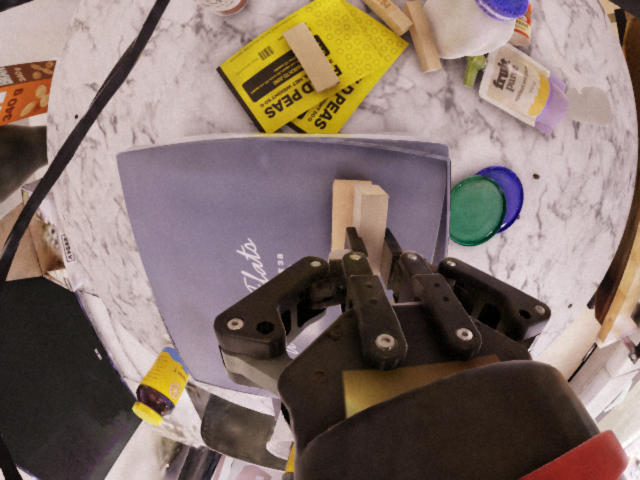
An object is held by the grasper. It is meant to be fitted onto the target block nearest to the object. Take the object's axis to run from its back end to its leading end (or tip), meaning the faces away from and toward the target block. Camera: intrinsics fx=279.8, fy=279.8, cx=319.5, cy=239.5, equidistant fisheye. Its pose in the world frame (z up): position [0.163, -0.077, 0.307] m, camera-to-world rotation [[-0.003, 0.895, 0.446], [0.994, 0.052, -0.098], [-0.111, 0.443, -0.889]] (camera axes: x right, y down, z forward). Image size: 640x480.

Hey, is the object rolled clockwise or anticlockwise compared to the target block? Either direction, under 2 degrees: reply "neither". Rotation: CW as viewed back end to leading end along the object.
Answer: neither

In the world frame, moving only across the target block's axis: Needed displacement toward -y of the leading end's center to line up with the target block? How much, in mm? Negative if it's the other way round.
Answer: 8.1

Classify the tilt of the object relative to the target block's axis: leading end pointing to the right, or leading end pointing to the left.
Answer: left

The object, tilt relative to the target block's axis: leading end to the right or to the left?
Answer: left

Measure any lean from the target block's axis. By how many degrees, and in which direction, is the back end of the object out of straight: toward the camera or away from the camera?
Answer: 3°, toward the camera

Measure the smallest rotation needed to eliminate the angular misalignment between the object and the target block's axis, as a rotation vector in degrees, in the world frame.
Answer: [8, 3, 0]

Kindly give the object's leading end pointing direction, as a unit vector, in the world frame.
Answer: [0.06, -0.14, -0.99]

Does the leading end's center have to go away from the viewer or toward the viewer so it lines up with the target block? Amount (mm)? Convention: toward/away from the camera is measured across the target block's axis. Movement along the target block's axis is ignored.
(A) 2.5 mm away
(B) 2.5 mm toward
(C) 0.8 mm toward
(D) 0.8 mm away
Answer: A

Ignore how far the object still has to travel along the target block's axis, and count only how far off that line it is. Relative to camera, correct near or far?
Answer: Far

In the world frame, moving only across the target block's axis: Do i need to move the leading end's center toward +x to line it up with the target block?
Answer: yes

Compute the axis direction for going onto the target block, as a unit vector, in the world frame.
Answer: [0.00, 0.00, -1.00]

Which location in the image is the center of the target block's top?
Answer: (350, 239)

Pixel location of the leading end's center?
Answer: (362, 241)

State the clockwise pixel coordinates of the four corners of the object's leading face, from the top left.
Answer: (354, 184), (378, 184), (368, 290), (347, 290)

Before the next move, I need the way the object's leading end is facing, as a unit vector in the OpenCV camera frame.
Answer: [-0.03, -0.39, 0.92]

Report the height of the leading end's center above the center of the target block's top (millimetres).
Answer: 9.0 mm

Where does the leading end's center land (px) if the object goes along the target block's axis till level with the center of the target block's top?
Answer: (362, 235)
